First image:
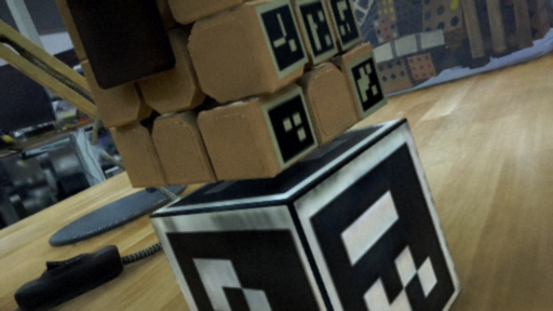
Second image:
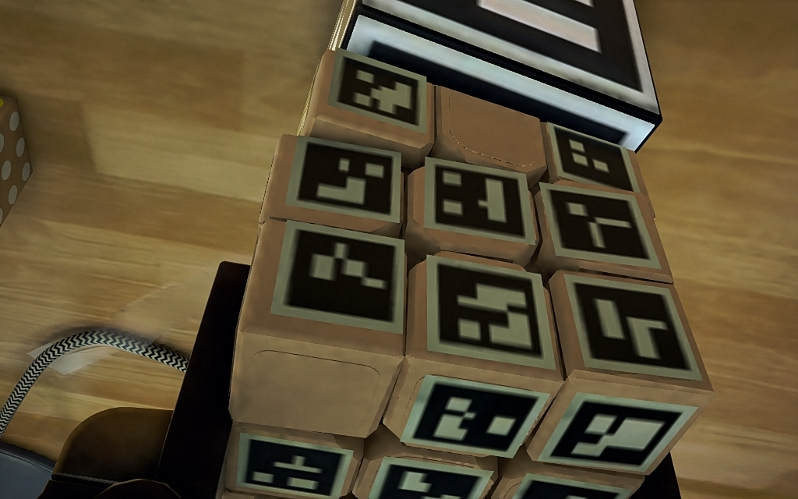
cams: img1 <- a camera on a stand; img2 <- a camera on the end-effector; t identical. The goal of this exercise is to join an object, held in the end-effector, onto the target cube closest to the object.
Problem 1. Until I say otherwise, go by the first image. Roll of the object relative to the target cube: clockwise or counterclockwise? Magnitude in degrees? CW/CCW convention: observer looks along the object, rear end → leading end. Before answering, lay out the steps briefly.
Across its leading end, its midline runs from (201, 155) to (342, 136)
Matched to the target cube, that would run from (203, 154) to (341, 137)
So it's rolled about 1° counterclockwise
Answer: 1° counterclockwise
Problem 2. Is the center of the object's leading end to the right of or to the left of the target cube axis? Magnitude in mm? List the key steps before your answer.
Leading end at (262, 147), target cube at (277, 165)
Gap along the axis ≈ 5.9 mm
Pushed straight on, it lands at (269, 165)
Its miss has a component of 6.9 px left
Scale that way ≈ 3.44 px/mm
Offset = 6.9 / 3.44 = 2.0 mm
Answer: 2.0 mm left
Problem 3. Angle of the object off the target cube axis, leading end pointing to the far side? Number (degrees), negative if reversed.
3
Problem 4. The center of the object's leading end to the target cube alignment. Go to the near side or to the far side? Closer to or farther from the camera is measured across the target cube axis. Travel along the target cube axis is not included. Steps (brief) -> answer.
The first image: leading end at (262, 147), target cube at (277, 165)
The second image: leading end at (431, 215), target cube at (450, 180)
Let g be the gap along the axis, d the offset away from the first image's camera, and s the offset to the right in the first image
s ≈ -2.0 mm
In the first image it looks 6.6 mm out along the axis: 0.98 g + 0.18 d = 6.6
In the second image it looks -3.3 mm across the axis (right is positive): -0.9 d - 0.43 s = -3.3
Solving: g = 5.9 mm, d = 4.6 mm
Answer: near side
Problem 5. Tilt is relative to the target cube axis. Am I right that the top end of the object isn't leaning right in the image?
No
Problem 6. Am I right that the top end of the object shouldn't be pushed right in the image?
Yes
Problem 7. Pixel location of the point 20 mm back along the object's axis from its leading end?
(240, 81)
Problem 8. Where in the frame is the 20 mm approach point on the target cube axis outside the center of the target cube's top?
(251, 99)
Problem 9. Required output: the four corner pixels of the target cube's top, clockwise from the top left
(145, 215), (270, 146), (408, 116), (288, 200)
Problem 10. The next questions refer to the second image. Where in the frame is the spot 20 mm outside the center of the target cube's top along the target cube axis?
(446, 258)
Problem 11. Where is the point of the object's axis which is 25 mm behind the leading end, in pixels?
(427, 314)
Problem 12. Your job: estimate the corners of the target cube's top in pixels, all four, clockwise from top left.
(354, 3), (667, 120), (517, 303), (275, 229)
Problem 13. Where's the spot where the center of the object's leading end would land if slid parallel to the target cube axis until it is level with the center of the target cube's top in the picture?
(433, 194)
